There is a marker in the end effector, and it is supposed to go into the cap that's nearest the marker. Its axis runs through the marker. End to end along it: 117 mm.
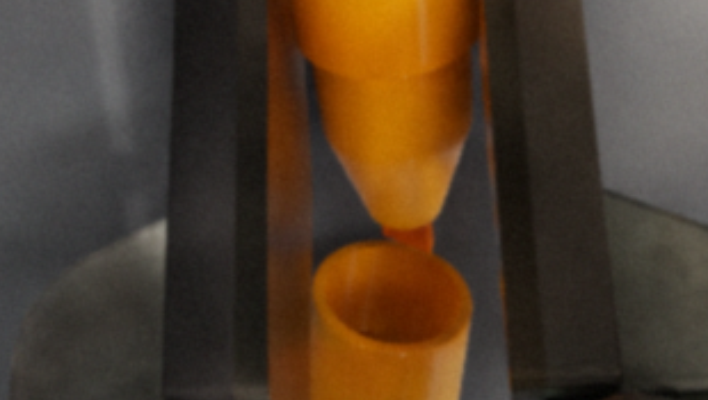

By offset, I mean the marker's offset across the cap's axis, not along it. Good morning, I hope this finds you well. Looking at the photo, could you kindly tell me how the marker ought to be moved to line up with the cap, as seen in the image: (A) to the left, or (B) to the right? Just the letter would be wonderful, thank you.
A

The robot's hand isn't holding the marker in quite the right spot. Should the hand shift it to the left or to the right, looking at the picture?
It should shift it to the left.

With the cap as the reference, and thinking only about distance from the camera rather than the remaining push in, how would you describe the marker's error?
Further from the camera than the target

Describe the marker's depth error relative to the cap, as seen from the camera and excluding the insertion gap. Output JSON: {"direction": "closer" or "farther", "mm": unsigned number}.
{"direction": "farther", "mm": 0.9}

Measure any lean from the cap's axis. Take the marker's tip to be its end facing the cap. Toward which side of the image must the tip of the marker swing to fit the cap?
Left

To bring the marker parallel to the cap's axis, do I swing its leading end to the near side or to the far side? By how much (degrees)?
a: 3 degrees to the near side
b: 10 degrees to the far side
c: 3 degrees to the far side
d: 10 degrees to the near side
a

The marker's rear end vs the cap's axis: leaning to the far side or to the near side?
near side
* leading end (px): [414, 246]
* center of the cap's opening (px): [392, 293]
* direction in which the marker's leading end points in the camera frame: [0.11, 0.84, 0.54]
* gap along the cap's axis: 5.8 mm
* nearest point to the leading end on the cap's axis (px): [399, 249]
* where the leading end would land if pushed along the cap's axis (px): [407, 290]
